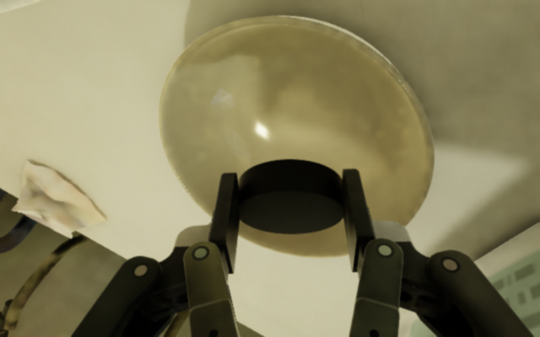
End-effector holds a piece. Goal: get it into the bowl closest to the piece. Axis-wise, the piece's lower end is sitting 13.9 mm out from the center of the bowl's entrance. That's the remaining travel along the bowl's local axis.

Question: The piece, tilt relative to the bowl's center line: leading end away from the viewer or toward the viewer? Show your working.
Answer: Leading end at (290, 186)
10 mm back along its center line: (290, 205)
If it were straight, that would be at (284, 200)
The difference has a component of 4.1 px away from the viewer
At about 1.53 px/mm, that's 4.1 / 1.53 = 2.7 mm
Its rear end leans asin(2.7 / 10) = 16° that way, so its leading end points toward the viewer
Answer: toward
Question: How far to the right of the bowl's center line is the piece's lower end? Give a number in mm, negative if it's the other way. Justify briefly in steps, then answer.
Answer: Leading end at (290, 186), bowl at (283, 163)
Gap along the axis ≈ 13.9 mm
Pushed straight in, it lands at (297, 168)
Its miss has a component of 14.5 px to the right
Scale that way ≈ 2.0 px/mm
Offset = 14.5 / 2.0 = 7.2 mm
Answer: 7.2
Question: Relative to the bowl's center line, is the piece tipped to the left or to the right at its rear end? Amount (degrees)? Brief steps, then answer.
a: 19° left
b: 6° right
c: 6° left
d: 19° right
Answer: Leading end at (290, 186)
10 mm back along its center line: (290, 205)
If it were straight, that would be at (284, 200)
The difference has a component of 7.3 px to the right
At about 2.2 px/mm, that's 7.3 / 2.2 = 3.3 mm
Its rear end leans asin(3.3 / 10) = 19° that way, so its leading end points to the left
Answer: d
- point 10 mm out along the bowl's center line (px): (277, 176)
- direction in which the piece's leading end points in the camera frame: [0.03, -0.86, 0.51]
